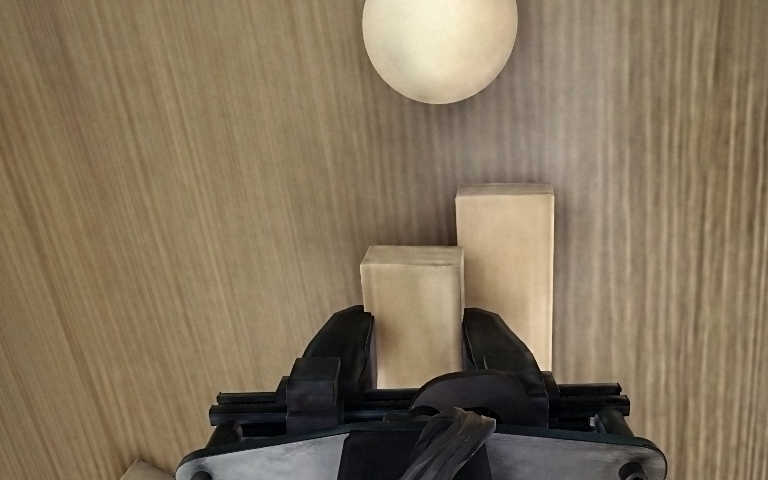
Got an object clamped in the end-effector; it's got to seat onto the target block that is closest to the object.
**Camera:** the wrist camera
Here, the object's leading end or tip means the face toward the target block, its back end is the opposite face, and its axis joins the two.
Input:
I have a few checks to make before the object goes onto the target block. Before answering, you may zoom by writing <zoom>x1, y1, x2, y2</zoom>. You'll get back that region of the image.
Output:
<zoom>220, 40, 660, 480</zoom>
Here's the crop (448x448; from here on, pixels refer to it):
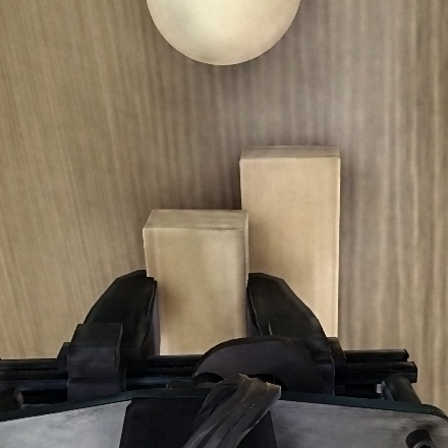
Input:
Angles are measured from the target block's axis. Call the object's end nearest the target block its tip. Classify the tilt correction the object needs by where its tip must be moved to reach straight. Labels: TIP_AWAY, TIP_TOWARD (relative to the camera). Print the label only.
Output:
TIP_AWAY
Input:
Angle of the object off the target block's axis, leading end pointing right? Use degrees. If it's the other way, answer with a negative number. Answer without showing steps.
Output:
-1
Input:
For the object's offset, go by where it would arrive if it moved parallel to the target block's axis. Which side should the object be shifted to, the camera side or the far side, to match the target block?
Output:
The camera side, 2.1 mm.
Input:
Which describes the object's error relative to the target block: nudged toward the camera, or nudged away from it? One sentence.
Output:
It's nudged away from the camera.
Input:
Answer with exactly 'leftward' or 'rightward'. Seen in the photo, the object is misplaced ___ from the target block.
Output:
leftward
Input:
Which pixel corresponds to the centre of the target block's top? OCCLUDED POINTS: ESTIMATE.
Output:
(291, 292)
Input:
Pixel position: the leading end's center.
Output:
(204, 294)
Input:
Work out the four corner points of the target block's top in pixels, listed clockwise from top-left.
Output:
(238, 158), (341, 155), (337, 410), (249, 405)
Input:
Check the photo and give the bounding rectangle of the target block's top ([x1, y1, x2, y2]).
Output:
[238, 155, 341, 410]
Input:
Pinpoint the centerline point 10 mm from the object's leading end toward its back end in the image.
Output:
(200, 311)
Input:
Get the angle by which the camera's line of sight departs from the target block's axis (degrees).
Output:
29°
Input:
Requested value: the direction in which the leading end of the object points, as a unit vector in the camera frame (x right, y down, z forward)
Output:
[0.18, -0.39, 0.90]
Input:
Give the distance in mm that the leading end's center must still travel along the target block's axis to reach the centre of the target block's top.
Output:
6.2 mm
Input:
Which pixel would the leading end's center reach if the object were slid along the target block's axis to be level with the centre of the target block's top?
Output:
(206, 285)
